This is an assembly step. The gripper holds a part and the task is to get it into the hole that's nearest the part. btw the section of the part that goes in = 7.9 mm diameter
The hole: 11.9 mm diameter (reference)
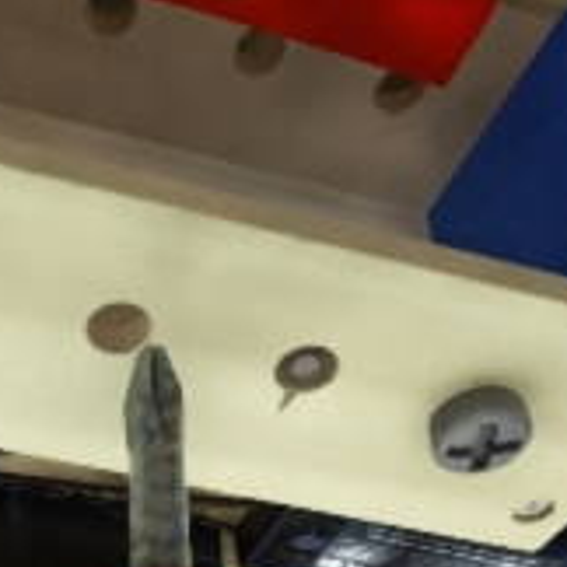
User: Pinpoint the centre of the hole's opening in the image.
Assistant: (118, 329)
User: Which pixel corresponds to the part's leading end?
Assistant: (151, 349)
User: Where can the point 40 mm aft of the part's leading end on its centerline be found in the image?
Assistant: (159, 540)
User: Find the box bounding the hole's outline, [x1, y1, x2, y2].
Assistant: [87, 304, 149, 352]
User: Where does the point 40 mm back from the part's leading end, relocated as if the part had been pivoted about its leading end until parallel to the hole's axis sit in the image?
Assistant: (159, 519)
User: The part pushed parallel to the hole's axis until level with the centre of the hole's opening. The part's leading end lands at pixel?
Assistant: (149, 305)
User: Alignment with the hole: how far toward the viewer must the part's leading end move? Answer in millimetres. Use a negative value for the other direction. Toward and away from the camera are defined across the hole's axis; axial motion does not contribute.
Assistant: -5.2
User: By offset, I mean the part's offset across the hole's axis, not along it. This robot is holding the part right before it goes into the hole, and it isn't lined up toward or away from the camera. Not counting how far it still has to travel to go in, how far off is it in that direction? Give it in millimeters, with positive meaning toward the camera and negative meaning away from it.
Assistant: +5.2 mm
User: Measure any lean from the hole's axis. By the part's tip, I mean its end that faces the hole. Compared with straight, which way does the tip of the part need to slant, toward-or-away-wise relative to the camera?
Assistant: Away from the camera
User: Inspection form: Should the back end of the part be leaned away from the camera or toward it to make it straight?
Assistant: The back end should be leaned 9° toward the camera.
